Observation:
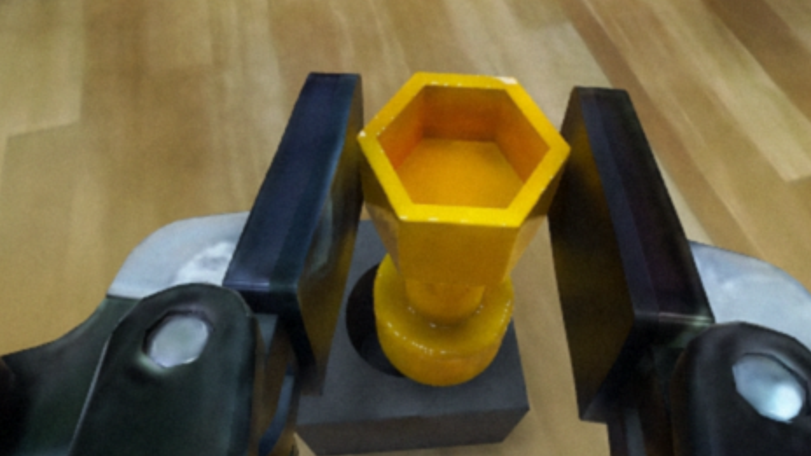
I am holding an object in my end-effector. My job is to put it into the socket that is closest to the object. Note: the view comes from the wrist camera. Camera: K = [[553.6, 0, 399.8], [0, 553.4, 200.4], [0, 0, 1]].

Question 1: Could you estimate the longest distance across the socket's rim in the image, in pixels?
127 px
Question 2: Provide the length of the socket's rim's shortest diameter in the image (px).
121 px
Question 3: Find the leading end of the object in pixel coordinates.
[439, 323]
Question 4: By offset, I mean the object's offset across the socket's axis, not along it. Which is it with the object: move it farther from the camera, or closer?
Move it farther from the camera, 2.1 mm.
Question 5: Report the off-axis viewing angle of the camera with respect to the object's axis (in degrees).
21°
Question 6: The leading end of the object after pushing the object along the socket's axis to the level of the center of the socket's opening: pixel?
[439, 324]
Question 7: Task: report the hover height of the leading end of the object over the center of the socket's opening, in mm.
0.3 mm
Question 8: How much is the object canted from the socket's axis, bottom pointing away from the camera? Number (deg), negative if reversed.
0
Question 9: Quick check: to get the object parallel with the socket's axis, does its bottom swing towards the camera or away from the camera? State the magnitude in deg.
0°
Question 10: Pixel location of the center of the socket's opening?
[409, 313]
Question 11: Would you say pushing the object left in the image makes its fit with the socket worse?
No
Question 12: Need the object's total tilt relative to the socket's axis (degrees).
0°
